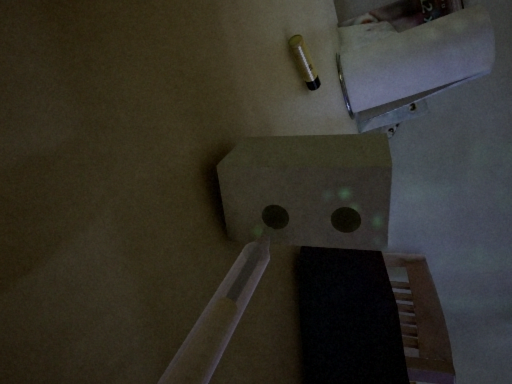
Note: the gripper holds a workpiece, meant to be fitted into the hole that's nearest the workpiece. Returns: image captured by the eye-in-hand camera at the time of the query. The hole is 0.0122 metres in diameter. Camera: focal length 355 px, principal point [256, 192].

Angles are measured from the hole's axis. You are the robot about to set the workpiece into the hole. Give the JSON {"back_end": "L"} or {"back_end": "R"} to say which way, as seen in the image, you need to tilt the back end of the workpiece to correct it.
{"back_end": "R"}
